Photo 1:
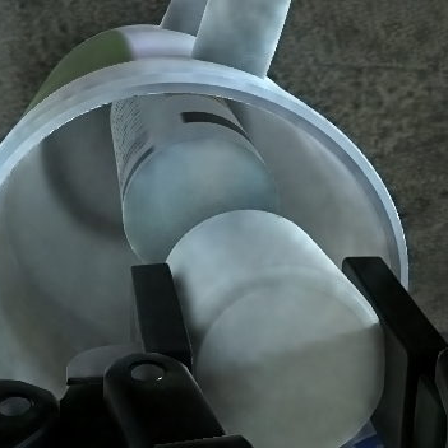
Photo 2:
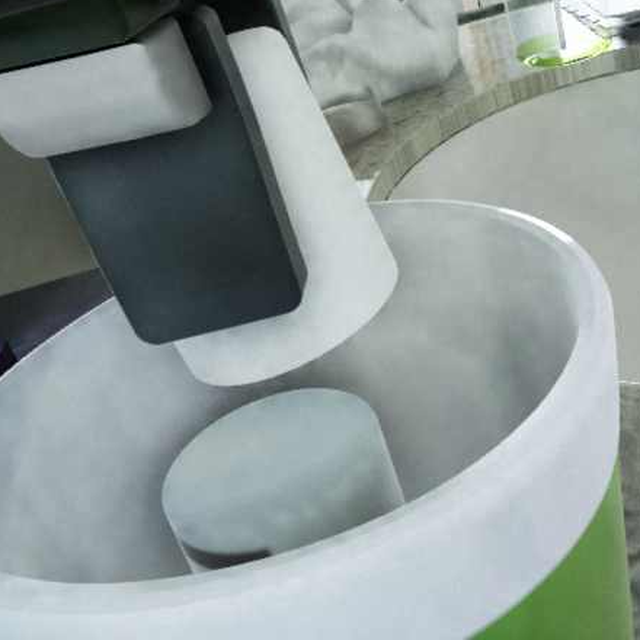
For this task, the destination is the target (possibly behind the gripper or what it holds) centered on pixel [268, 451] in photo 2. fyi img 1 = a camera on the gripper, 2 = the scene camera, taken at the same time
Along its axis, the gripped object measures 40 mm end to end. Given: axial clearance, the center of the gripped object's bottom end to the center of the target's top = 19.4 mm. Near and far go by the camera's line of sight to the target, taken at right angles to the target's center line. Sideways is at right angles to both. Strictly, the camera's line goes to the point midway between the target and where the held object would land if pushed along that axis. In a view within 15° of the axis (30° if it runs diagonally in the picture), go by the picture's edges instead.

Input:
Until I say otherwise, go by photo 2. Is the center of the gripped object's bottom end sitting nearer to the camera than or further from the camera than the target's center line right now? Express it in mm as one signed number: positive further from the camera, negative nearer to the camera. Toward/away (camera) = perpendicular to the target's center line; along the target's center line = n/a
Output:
2.6
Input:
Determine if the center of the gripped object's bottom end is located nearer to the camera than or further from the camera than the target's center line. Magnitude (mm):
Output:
Further, 2.6 mm
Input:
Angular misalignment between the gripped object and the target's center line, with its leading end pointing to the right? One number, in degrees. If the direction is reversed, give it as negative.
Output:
8
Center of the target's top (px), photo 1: [201, 213]
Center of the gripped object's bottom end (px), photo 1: [243, 291]
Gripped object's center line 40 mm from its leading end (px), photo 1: [285, 371]
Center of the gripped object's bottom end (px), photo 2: [294, 312]
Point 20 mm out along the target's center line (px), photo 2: [225, 343]
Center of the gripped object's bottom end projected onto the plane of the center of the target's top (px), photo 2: [331, 414]
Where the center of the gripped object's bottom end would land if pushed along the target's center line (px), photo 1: [228, 252]
